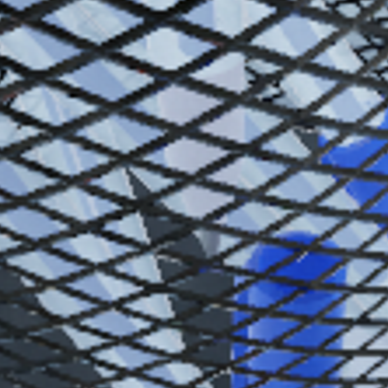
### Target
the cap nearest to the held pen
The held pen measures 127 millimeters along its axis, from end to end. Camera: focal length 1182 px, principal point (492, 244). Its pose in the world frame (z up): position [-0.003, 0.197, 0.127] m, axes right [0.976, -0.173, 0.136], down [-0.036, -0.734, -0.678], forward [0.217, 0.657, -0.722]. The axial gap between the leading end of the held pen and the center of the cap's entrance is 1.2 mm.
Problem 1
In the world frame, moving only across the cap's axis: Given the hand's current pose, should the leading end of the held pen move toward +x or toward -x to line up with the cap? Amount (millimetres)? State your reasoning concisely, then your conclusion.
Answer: Move to the right ≈ 7.9 mm, along [1.00, -0.03, 0.00]
Move further from the camera ≈ 0.5 mm, along [0.03, 1.00, 0.00]
x: 7.9 × 1.0 + 0.5 × 0.03 = 7.9 mm
Final answer: +x, 7.9 mm

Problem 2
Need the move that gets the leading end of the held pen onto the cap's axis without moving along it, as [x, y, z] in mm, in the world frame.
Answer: [7.9, 0.3, 0.0]

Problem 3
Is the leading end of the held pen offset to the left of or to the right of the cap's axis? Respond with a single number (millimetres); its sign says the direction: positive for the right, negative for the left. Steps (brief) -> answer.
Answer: Lower end at (212, 261), cap at (298, 264)
Gap along the axis ≈ 1.2 mm
Pushed straight in, it lands at (213, 270)
Its miss has a component of 85.7 px to the left
Scale that way ≈ 10.82 px/mm
Offset = 85.7 / 10.82 = 7.9 mm
Final answer: -7.9

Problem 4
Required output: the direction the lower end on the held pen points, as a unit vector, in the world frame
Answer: [0.01, 0.00, -1.00]

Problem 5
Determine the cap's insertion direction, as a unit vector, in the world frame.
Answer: [0.00, 0.00, -1.00]

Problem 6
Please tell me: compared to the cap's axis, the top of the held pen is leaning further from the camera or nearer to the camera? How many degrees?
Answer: Can't tell exactly from this view: probably between 9 deg nearer and 20 deg further. A closer look or another angle would help.

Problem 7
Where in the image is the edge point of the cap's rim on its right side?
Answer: (339, 264)

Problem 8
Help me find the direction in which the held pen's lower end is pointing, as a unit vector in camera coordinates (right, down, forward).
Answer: [-0.13, 0.68, 0.72]

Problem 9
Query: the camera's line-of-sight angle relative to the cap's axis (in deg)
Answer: 42 deg

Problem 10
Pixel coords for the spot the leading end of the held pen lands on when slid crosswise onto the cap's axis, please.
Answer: (298, 255)
